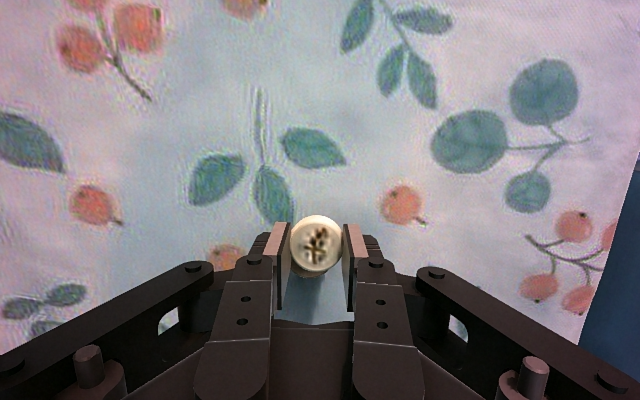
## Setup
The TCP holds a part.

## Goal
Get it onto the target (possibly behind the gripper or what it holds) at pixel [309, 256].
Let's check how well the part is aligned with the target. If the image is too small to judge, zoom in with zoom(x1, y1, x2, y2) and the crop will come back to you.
zoom(240, 150, 380, 290)
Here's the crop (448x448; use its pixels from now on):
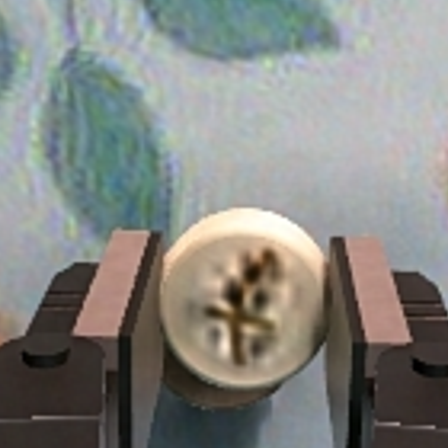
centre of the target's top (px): (221, 341)
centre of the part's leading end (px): (246, 287)
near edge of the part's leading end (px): (256, 207)
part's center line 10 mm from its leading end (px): (244, 310)
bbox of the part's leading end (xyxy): [163, 206, 329, 365]
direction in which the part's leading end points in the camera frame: [0.02, -0.20, 0.98]
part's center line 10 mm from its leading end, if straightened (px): (243, 315)
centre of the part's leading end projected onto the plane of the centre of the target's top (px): (247, 278)

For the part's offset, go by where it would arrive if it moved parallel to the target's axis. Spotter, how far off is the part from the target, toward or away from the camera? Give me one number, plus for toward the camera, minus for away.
+11 mm

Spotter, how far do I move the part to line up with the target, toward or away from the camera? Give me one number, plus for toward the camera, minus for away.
-11 mm

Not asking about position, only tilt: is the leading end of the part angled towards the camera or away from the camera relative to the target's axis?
away

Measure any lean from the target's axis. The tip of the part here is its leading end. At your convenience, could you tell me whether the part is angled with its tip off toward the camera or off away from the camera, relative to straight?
Away
